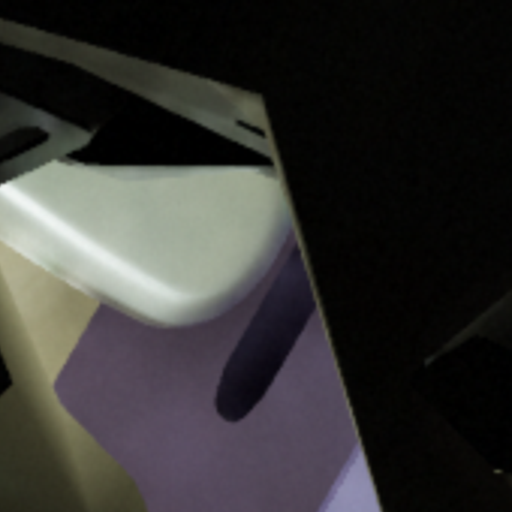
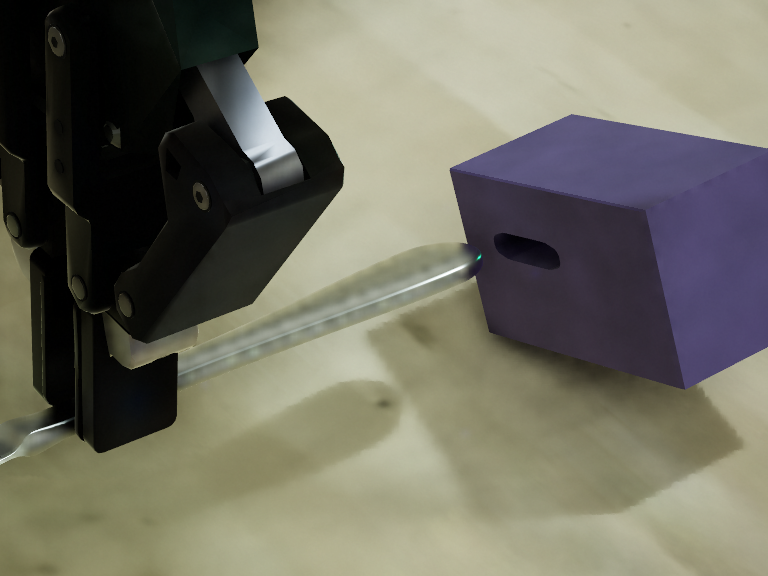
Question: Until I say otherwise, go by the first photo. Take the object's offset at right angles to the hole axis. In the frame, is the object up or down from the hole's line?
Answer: It's up from the line in the frame.

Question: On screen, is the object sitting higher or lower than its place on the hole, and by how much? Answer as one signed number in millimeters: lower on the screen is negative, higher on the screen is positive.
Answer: +6.0 mm

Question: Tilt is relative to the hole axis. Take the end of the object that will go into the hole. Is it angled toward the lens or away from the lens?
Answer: Away from the lens

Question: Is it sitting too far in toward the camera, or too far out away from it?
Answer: Too far in toward the camera

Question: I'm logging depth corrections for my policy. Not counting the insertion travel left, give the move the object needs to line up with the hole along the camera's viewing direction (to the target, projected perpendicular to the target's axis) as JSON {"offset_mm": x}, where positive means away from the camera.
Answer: {"offset_mm": 4.1}

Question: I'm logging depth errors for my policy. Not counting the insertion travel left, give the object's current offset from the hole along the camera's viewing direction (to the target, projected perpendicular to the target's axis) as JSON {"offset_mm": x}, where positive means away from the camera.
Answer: {"offset_mm": -4.1}
